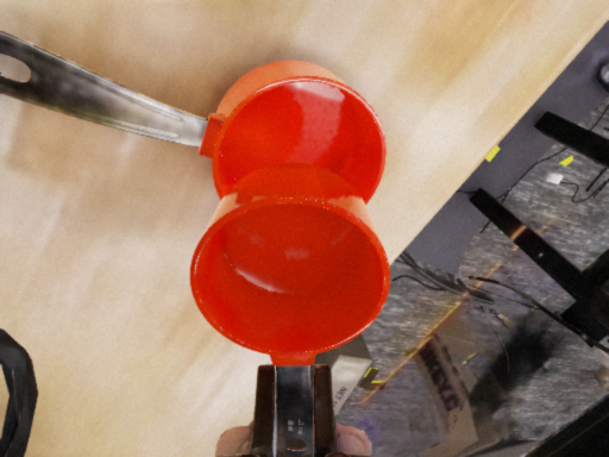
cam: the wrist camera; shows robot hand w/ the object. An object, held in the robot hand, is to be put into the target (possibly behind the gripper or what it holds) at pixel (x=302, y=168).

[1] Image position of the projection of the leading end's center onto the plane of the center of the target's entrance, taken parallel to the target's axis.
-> (282, 203)

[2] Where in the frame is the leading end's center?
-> (292, 234)

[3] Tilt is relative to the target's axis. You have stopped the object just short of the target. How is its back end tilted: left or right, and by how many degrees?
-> Left, 9.3°

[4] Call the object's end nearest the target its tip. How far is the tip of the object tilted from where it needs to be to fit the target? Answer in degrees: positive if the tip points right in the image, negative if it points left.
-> +9.3°

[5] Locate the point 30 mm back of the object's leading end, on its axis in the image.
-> (291, 282)

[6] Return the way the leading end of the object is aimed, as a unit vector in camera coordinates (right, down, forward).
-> [-0.01, -0.49, 0.87]

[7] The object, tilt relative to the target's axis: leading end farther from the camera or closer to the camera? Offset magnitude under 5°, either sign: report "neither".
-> Farther

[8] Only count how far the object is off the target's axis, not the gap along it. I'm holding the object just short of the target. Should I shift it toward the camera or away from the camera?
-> I should shift it toward the camera.

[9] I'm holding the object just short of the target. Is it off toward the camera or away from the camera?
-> It's off away from the camera.

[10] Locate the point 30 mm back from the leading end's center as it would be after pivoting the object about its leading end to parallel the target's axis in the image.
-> (309, 287)

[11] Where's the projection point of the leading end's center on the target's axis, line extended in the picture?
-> (315, 196)

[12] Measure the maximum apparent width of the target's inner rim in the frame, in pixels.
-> 168 px

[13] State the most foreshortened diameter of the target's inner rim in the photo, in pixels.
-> 150 px

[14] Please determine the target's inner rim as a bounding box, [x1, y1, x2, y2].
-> [217, 82, 381, 236]

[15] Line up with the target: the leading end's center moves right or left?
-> Right

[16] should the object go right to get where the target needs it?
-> yes

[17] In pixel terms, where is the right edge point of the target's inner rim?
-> (380, 137)

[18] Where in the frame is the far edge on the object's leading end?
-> (315, 293)

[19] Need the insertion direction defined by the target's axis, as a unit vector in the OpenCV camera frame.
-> [-0.21, -0.56, 0.81]

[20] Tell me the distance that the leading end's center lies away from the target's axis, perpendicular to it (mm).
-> 18.2 mm
